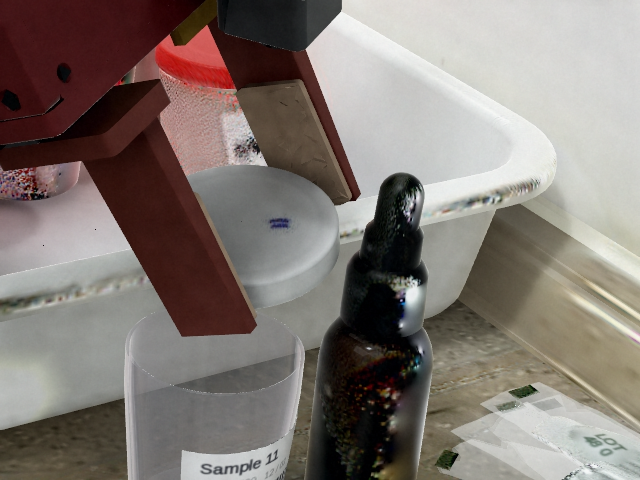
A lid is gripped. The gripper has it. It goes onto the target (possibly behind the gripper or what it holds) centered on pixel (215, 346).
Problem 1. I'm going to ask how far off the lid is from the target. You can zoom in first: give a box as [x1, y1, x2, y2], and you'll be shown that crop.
[60, 90, 440, 470]
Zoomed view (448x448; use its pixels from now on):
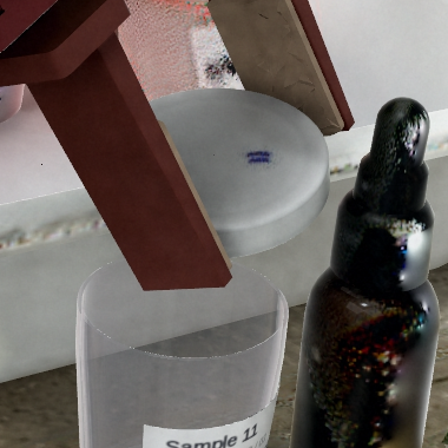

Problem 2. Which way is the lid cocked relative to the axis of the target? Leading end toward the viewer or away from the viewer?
Away

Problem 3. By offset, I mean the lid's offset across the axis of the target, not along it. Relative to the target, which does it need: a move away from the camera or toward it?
toward

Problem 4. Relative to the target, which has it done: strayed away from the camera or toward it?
away

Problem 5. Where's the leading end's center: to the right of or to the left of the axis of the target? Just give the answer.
Right

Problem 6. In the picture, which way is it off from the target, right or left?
right

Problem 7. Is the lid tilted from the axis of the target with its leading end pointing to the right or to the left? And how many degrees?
Right, 5.5 deg

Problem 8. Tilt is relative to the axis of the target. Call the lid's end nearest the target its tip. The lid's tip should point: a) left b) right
a
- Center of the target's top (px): (183, 302)
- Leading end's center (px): (214, 184)
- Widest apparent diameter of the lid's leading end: 232 px
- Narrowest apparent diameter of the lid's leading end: 145 px
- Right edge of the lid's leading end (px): (330, 185)
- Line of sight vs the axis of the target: 59.3 deg
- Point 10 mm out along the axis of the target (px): (186, 265)
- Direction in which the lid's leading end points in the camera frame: [0.00, 0.78, 0.63]
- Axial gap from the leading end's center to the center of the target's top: 27 mm
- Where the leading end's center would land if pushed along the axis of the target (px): (205, 283)
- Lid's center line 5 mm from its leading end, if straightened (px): (215, 165)
